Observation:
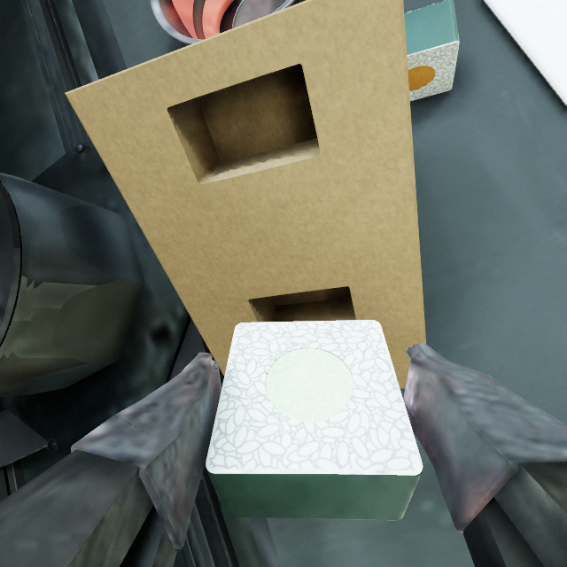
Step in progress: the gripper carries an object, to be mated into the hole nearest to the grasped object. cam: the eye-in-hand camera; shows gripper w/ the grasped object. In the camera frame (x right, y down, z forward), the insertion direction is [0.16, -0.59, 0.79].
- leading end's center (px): (307, 348)
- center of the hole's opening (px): (303, 315)
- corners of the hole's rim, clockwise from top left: (247, 299), (349, 285), (358, 332), (265, 340)
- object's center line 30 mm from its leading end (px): (310, 460)
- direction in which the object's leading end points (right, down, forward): [0.03, -0.61, 0.79]
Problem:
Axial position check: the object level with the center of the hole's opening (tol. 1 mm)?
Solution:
no
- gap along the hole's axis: 31.0 mm
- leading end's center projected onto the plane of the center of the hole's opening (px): (316, 281)
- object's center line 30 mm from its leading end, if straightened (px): (292, 457)
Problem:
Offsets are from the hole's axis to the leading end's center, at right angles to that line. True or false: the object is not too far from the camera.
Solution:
True
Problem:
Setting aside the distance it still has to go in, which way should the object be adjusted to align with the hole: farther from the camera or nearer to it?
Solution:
Farther
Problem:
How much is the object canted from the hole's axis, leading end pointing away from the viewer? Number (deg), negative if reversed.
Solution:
0
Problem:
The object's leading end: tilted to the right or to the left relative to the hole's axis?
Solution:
left
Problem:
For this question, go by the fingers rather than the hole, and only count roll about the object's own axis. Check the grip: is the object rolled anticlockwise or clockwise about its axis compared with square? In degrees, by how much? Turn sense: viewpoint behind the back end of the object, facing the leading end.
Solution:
0°
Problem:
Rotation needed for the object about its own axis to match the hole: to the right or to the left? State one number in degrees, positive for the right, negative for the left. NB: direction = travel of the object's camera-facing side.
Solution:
-13
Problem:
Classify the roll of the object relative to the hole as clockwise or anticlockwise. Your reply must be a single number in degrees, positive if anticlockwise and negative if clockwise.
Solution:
-13
